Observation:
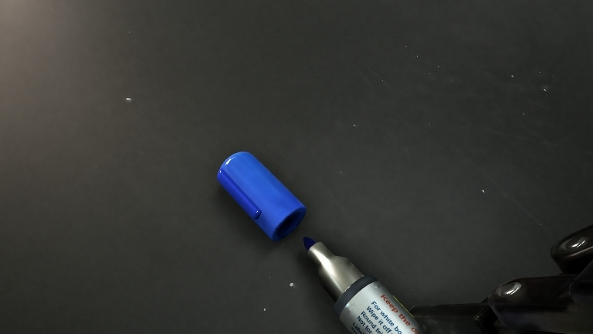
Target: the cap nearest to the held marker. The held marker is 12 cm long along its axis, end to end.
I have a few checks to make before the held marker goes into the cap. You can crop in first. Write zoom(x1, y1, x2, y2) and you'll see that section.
zoom(250, 190, 360, 300)
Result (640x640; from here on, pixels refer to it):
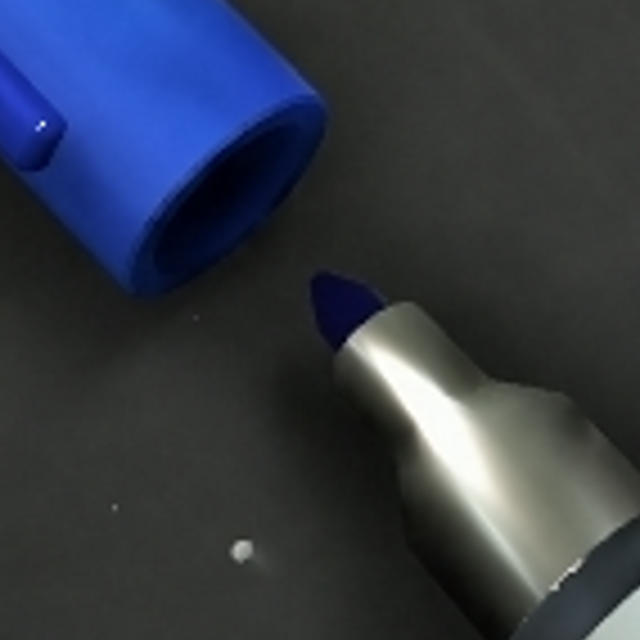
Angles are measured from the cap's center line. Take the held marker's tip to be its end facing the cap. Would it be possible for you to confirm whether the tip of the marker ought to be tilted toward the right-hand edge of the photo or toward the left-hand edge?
It ought to be tilted toward the left-hand edge.
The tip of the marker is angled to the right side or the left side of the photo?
It is angled to the right side.
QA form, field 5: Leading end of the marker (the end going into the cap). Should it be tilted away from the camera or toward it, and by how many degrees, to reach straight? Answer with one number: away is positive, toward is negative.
-11°
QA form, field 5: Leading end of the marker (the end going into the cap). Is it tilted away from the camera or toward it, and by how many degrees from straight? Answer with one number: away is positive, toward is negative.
11°
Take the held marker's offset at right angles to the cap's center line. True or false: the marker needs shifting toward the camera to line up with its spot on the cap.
True
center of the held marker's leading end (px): (315, 277)
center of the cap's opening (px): (230, 199)
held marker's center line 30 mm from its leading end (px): (635, 637)
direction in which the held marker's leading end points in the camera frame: [-0.59, -0.57, 0.57]
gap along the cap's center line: 7.0 mm
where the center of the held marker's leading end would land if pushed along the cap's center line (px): (243, 202)
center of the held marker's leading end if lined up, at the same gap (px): (304, 275)
